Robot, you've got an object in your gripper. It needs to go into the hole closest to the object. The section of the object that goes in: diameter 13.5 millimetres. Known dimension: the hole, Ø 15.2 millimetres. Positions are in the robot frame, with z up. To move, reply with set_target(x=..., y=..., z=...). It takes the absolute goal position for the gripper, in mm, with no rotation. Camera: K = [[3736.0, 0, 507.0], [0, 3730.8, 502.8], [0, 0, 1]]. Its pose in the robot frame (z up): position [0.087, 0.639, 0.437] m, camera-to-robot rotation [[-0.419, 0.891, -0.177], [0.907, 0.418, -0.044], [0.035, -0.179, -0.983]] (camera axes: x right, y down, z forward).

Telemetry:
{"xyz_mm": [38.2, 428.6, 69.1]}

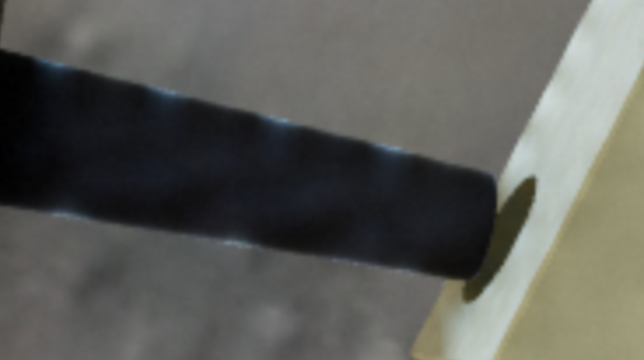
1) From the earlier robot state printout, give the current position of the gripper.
[38.2, 428.6, 69.1]
